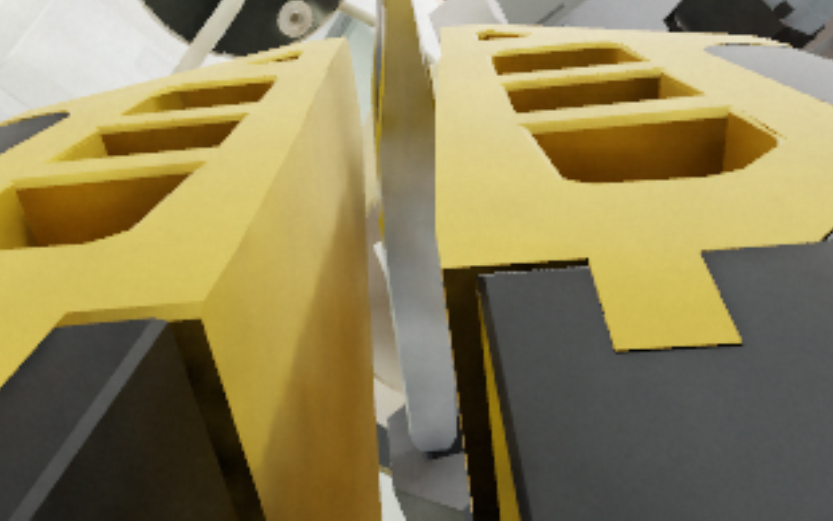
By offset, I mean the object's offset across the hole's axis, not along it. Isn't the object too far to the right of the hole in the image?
No

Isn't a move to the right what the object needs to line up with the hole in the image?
Yes

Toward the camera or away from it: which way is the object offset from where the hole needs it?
Toward

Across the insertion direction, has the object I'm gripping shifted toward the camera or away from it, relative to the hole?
It has shifted toward the camera.

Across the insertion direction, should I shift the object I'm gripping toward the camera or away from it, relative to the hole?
I should shift it away from the camera.

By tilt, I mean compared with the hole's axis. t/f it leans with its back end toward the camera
true

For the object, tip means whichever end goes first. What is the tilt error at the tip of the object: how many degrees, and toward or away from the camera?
7° away from the camera

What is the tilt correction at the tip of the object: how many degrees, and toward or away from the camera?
7° toward the camera

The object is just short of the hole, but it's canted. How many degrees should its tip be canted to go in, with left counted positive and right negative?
-9°
